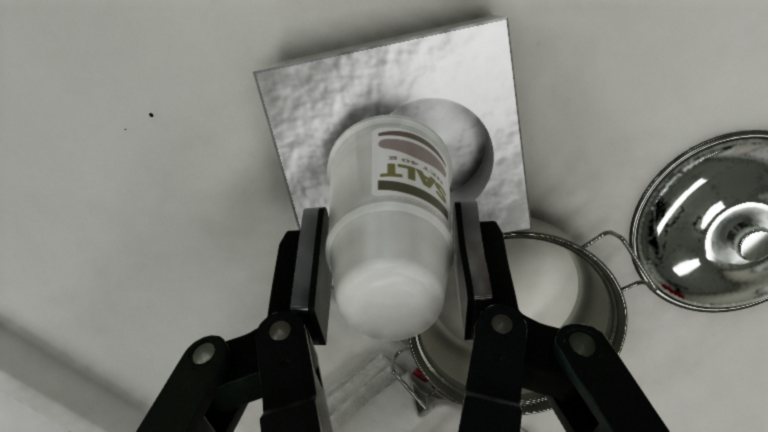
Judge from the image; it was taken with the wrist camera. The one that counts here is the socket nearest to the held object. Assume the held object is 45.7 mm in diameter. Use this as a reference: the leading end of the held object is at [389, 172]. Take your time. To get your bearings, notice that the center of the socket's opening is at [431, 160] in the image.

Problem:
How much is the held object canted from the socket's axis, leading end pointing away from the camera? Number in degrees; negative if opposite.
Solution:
-12.9
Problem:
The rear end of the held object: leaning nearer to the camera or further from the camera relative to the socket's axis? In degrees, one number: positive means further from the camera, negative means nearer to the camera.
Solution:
+12.9
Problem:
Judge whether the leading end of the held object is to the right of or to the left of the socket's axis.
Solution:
left
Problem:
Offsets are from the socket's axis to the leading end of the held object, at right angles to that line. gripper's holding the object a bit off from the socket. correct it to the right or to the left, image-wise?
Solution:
to the right
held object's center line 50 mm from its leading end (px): [387, 259]
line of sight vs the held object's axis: 30.1°
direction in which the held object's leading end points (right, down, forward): [0.02, -0.57, 0.82]
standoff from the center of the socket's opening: 19.8 mm
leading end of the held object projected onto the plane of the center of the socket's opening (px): [392, 157]
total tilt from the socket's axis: 13.3°
